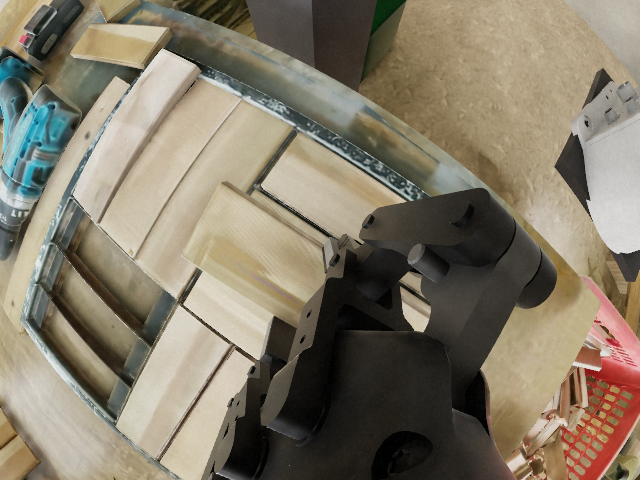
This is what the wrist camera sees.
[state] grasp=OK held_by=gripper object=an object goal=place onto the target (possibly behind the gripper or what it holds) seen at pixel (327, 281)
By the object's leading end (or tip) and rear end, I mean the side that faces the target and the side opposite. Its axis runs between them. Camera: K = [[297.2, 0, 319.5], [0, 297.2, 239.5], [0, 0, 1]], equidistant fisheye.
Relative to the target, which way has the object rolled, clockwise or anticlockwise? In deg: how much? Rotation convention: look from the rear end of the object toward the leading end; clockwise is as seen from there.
0 degrees
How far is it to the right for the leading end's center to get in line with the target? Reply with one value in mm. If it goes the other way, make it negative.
3.6
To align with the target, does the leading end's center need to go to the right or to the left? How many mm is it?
3.6 mm right
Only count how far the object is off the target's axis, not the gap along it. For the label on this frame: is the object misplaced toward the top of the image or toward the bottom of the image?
Bottom
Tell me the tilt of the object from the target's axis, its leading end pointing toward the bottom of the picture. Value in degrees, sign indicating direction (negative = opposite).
-18
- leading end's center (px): x=321, y=290
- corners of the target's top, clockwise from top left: x=255, y=188, x=437, y=310, x=397, y=368, x=215, y=247
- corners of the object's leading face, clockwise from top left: x=227, y=180, x=440, y=320, x=395, y=370, x=188, y=250
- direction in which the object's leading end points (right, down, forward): [-0.02, -0.25, 0.97]
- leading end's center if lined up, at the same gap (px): x=328, y=285
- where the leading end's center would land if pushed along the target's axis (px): x=321, y=285
